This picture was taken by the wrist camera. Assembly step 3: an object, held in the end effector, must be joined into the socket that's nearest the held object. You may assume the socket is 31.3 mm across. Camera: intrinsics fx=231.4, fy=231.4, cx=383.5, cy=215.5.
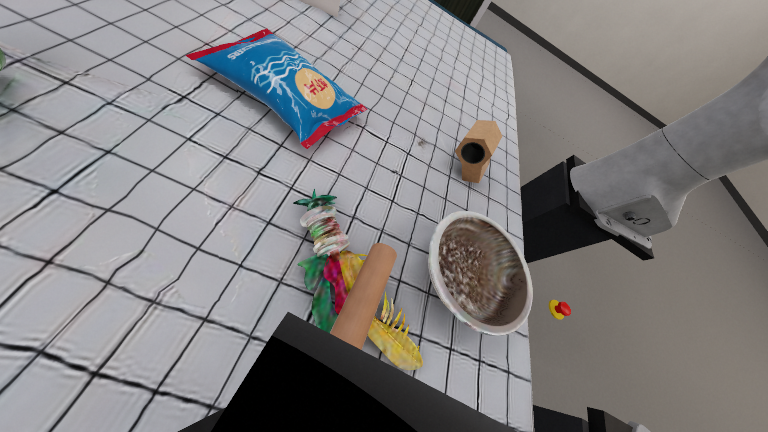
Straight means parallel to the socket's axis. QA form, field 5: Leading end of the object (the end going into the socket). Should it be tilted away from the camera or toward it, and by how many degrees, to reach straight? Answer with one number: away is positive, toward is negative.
-4°
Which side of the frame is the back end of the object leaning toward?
Right
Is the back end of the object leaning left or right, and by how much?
Right, 11°
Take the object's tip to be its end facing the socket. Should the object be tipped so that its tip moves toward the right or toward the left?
Its tip should move toward the right.
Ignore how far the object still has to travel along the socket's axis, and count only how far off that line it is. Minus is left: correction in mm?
20.8 mm
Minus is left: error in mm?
-20.8 mm
